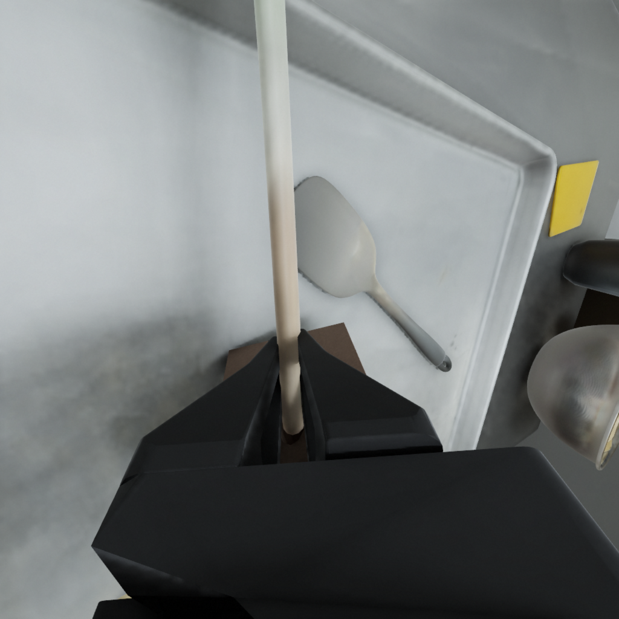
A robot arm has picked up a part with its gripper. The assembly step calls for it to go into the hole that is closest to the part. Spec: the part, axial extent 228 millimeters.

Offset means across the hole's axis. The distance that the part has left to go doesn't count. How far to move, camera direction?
5.2 mm away from the camera.
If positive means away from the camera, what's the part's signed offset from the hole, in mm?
-5.2 mm
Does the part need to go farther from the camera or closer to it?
Farther from the camera, by 5.2 mm.
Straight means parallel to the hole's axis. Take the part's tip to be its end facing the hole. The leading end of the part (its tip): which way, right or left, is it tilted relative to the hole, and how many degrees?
Left, 13°
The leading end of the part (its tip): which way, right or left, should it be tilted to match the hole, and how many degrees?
Right, 13°
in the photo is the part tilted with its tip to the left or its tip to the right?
left
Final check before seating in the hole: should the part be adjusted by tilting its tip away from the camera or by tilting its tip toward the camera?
It should be adjusted by tilting its tip 11° away from the camera.
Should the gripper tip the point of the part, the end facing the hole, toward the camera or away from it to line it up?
Away from it
